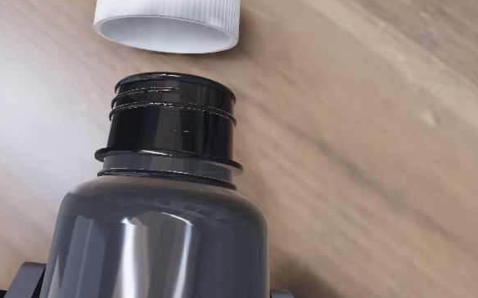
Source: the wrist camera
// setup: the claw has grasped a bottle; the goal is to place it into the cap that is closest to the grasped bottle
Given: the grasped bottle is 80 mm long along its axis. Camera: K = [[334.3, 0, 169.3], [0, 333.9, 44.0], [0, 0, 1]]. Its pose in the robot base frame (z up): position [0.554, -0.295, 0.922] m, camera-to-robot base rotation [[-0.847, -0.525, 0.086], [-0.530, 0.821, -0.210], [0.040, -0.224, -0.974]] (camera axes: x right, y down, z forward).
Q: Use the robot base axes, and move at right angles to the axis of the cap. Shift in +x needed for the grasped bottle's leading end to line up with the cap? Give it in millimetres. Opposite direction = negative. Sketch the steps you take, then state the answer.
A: Move right ≈ -3.9 mm, along [-0.89, -0.45, 0.03]
Move away from the camera ≈ -8.1 mm, along [-0.03, -0.01, -1.00]
x: -3.9 × -0.89 + -8.1 × -0.03 = 3.7 mm
Answer: 3.7
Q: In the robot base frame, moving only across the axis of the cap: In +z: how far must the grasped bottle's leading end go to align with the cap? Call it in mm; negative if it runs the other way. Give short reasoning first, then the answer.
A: Move right ≈ -3.9 mm, along [-0.89, -0.45, 0.03]
Move away from the camera ≈ -8.1 mm, along [-0.03, -0.01, -1.00]
z: -3.9 × 0.03 + -8.1 × -1.0 = 8.0 mm
Answer: 8.0
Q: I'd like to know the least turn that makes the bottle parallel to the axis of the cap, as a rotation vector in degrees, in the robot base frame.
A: [-12, -6, 1]
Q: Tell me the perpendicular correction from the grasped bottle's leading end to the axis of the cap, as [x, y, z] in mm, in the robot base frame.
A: [3.7, 1.8, 8.0]
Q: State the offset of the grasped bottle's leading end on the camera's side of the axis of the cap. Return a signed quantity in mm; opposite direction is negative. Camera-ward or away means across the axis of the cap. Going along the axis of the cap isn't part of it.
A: -8.1
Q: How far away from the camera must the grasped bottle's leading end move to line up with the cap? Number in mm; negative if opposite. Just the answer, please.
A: -8.1
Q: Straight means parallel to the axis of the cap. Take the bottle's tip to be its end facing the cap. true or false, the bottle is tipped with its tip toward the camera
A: false
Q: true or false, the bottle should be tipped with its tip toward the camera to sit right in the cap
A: true
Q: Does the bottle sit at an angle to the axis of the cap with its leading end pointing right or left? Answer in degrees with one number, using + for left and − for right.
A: 0
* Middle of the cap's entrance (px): (165, 37)
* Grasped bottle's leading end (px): (175, 93)
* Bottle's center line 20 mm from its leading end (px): (167, 171)
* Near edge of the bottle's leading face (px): (178, 70)
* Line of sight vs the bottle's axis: 71°
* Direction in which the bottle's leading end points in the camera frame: [0.10, -0.88, 0.46]
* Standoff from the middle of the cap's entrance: 13.3 mm
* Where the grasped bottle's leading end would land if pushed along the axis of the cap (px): (179, 46)
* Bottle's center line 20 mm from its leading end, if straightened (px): (167, 171)
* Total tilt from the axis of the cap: 14°
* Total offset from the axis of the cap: 9.0 mm
